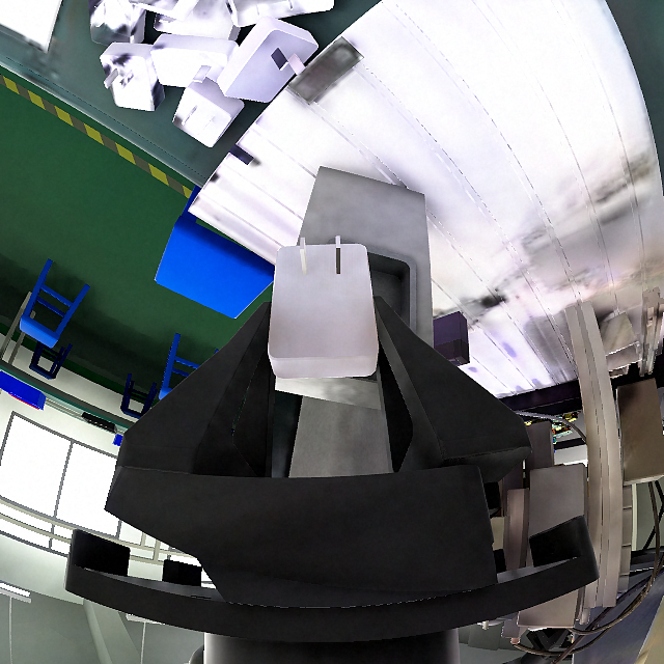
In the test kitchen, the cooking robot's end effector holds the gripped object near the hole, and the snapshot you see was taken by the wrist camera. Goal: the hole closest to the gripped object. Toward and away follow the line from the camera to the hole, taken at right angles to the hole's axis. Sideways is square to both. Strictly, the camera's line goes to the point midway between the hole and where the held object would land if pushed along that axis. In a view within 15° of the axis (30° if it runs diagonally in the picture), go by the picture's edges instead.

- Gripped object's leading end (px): (323, 316)
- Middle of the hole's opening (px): (368, 297)
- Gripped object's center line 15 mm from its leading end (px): (322, 292)
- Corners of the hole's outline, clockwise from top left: (333, 243), (409, 263), (408, 362), (315, 342)
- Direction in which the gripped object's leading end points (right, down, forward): [0.02, 0.53, 0.85]
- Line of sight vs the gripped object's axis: 35°
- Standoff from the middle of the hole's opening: 10.7 mm
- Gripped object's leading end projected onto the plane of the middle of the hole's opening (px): (319, 328)
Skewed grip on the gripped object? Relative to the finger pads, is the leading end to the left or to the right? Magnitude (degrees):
Left, 1°
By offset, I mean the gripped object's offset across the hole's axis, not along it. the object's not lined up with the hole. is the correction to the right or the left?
to the right
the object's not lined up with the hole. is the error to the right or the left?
to the left
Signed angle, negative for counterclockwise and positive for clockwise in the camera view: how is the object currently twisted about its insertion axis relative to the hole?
-9°
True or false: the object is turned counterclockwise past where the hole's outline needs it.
True
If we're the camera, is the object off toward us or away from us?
toward us
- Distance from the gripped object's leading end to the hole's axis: 29.9 mm
